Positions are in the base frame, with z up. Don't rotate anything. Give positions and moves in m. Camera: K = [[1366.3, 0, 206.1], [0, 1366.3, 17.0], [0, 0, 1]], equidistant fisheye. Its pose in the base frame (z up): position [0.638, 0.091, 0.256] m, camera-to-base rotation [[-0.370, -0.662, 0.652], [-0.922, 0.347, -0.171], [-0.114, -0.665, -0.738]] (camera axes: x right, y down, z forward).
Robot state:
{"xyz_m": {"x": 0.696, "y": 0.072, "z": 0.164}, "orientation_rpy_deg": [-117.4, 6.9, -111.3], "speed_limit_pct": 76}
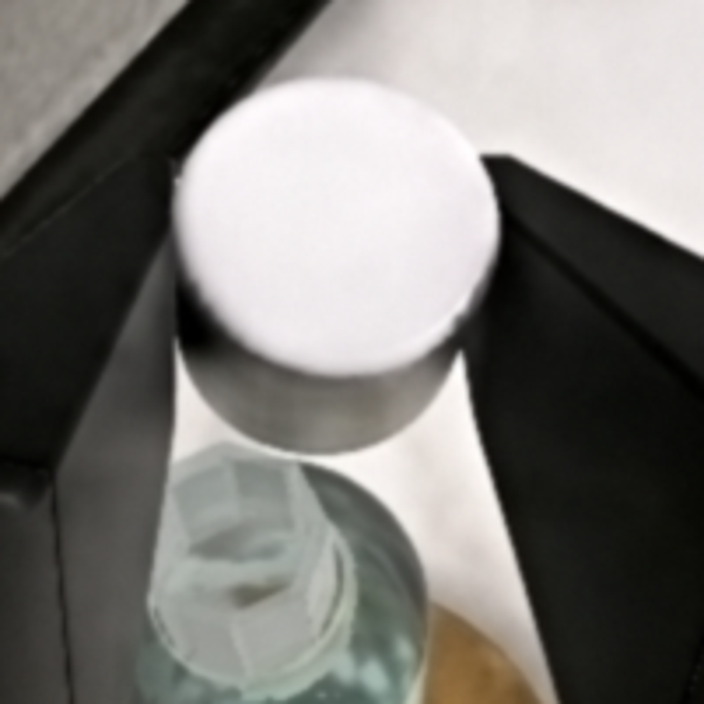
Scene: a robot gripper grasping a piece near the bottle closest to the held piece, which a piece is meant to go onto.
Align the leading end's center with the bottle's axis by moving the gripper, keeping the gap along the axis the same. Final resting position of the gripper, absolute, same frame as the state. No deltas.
{"x": 0.688, "y": 0.085, "z": 0.164}
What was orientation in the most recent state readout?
[-117.4, 6.9, -111.3]
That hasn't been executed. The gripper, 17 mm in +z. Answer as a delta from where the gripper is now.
{"x": 0.000, "y": 0.000, "z": 0.017}
